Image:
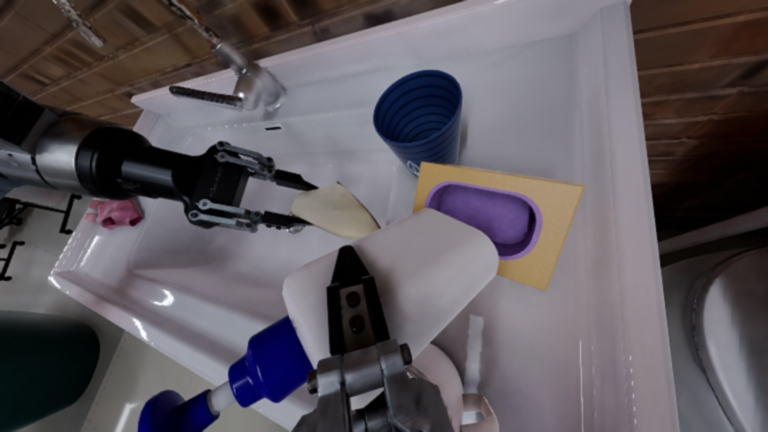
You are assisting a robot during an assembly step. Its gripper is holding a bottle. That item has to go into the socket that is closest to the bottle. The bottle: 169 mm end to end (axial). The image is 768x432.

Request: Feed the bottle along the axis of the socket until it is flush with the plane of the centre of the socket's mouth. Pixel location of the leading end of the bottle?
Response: [461, 234]

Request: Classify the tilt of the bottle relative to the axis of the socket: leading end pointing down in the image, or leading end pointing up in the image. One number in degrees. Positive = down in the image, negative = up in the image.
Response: -17

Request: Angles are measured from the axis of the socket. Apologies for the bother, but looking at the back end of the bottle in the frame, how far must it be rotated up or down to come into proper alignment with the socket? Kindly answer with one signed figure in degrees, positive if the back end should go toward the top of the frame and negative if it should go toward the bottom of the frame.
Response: +17°

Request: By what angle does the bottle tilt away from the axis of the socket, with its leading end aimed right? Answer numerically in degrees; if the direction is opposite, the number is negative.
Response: 22

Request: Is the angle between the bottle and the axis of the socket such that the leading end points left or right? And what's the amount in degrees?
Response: Right, 22 degrees

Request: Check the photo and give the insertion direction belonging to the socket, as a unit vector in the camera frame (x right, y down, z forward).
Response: [0.54, -0.17, 0.83]

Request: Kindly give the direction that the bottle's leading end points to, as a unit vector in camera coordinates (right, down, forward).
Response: [0.79, -0.39, 0.47]

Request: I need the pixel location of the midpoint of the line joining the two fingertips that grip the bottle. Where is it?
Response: [350, 273]

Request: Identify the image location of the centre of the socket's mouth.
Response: [475, 219]

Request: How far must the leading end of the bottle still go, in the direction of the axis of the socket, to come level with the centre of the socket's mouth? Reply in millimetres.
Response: Unclear at this size: about 11 to 30 mm. A closer look would help.

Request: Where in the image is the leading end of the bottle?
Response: [455, 239]

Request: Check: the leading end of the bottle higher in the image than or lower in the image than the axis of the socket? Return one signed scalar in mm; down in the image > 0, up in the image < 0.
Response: 13.1

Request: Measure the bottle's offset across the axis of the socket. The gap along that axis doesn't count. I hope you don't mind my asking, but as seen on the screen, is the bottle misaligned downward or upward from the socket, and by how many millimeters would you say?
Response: Downward, 13.1 mm

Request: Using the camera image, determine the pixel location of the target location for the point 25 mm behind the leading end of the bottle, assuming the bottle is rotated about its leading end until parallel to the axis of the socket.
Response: [444, 249]

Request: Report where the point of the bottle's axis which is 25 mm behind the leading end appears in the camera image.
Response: [431, 255]

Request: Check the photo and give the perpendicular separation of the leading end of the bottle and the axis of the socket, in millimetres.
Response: 16.2 mm
